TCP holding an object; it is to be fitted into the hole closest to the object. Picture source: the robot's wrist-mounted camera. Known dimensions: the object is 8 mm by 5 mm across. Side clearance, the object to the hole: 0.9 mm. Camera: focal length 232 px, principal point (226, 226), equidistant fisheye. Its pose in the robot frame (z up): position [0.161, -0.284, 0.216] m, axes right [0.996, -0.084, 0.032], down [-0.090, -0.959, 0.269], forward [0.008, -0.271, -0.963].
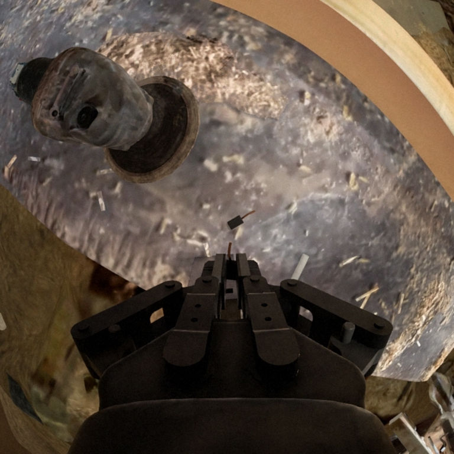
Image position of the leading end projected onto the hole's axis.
(225, 278)

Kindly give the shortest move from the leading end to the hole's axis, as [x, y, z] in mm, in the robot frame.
[-4.3, 0.0, -0.1]

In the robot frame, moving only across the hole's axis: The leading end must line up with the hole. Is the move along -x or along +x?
-x

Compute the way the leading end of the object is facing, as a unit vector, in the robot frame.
[-0.06, -0.99, -0.14]

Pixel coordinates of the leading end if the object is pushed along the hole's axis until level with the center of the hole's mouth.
(232, 290)

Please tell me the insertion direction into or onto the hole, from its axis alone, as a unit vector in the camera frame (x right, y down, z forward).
[0.08, 0.96, 0.27]

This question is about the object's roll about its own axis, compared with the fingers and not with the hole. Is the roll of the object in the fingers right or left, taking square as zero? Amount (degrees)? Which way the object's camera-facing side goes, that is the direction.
Can't tell exactly from this view: somewhere between 35° left and 7° right. A closer look or another angle would help.

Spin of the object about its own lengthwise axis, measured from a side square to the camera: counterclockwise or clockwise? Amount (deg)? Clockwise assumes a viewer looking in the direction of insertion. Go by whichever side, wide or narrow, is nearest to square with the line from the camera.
Unclear from this view: probably between 18° clockwise and 24° counterclockwise. I'd look again from closer, or from another side.

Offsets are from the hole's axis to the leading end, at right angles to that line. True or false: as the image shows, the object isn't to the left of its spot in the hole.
True

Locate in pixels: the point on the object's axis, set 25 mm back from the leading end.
(230, 247)

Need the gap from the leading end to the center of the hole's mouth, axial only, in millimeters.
10.8 mm

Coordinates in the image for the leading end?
(231, 278)

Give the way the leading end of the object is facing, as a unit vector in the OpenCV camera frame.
[0.02, 0.91, 0.41]

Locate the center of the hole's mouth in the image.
(226, 291)

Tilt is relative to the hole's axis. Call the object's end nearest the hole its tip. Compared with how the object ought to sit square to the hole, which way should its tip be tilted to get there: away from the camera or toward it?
Toward it

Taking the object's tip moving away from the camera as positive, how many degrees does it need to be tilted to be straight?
-8°

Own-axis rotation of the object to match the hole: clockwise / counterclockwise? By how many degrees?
Hard to tell from this view: probably between 4° counterclockwise and 46° counterclockwise. I'd look again from closer, or from another side.
